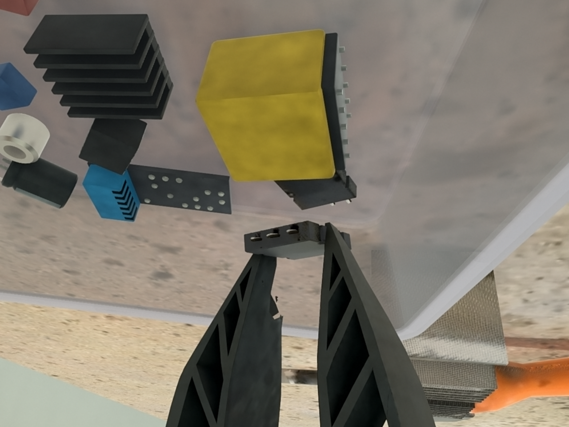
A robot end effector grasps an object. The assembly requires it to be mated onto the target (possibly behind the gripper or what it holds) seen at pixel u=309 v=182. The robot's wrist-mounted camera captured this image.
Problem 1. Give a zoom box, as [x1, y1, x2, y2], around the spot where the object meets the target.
[190, 100, 370, 280]
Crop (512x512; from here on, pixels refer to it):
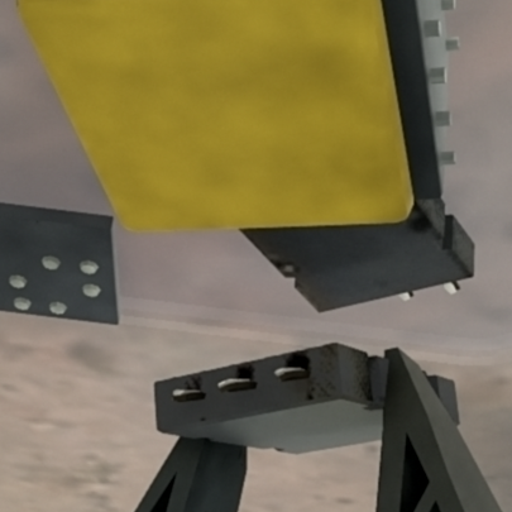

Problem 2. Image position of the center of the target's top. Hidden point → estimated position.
(340, 235)

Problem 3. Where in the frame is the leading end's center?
(311, 379)

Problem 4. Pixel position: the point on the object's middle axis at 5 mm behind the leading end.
(315, 430)

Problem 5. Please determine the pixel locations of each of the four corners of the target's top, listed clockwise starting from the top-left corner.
(195, 188), (367, 136), (475, 278), (318, 315)

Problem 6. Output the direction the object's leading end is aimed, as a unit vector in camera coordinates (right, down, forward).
[-0.08, -0.97, 0.24]

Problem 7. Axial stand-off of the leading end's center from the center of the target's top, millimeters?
18 mm

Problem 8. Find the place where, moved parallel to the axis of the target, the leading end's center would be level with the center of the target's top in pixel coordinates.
(325, 230)

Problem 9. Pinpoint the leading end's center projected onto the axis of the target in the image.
(326, 384)

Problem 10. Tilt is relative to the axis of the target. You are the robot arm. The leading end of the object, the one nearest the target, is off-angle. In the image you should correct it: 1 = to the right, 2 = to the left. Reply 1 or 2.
1

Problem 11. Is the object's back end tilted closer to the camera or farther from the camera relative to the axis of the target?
farther

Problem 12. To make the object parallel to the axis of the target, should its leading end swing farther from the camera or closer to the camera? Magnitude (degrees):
farther, 18°

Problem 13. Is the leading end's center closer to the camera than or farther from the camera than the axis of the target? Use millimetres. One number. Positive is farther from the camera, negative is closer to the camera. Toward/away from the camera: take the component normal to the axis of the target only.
-1

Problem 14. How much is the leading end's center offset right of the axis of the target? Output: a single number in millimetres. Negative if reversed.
-2

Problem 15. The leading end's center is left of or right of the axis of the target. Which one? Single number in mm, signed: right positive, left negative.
-2

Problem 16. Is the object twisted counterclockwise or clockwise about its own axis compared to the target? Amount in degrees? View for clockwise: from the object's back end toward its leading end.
0°

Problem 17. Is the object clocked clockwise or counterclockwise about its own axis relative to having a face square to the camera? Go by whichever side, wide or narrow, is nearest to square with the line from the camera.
counterclockwise

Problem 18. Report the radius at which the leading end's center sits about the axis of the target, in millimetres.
2 mm
